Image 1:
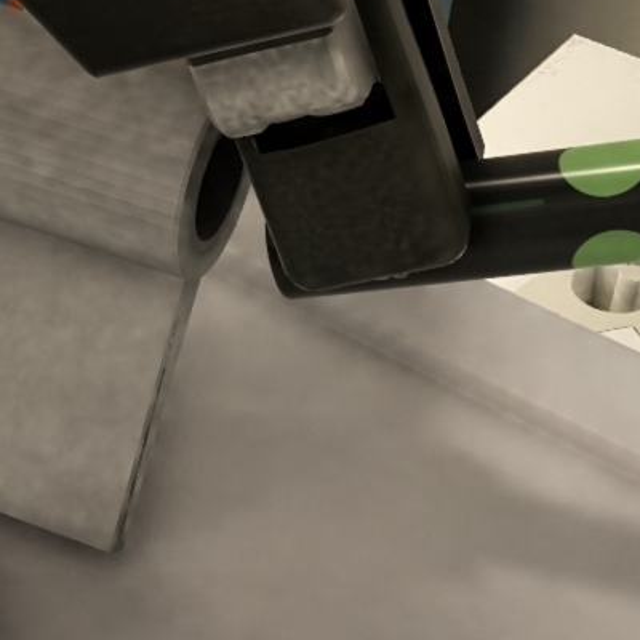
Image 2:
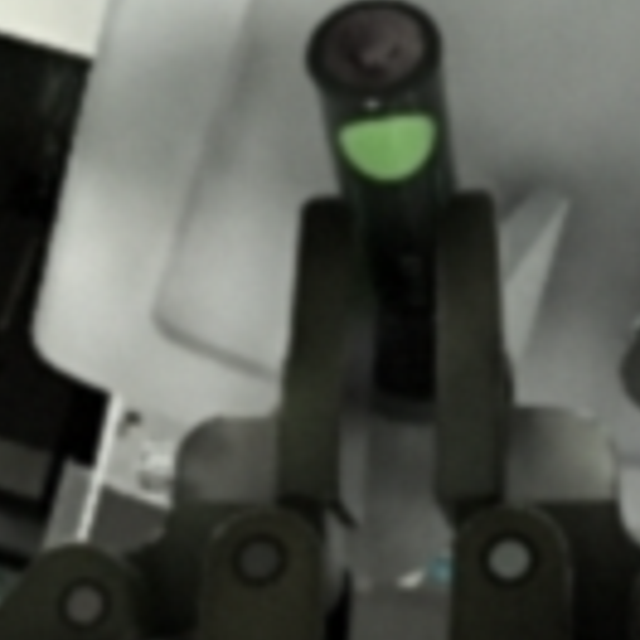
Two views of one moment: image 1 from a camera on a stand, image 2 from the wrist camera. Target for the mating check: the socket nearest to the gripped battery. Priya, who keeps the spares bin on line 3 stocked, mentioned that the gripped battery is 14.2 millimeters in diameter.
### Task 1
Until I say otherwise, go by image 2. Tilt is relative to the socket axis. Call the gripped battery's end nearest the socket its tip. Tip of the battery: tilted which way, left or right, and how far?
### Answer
10° to the right

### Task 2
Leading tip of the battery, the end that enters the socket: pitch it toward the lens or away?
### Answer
Toward the lens

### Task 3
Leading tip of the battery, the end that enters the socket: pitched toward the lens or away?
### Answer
Away

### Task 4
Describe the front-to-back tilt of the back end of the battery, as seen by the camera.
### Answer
Leaning toward the camera

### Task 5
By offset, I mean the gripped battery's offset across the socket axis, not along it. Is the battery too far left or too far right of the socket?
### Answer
left

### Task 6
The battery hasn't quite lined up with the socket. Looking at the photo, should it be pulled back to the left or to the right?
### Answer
It should be pulled back to the right.

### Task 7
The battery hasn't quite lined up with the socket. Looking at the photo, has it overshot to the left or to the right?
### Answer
It has overshot to the left.

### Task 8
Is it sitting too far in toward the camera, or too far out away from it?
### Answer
Too far out away from it
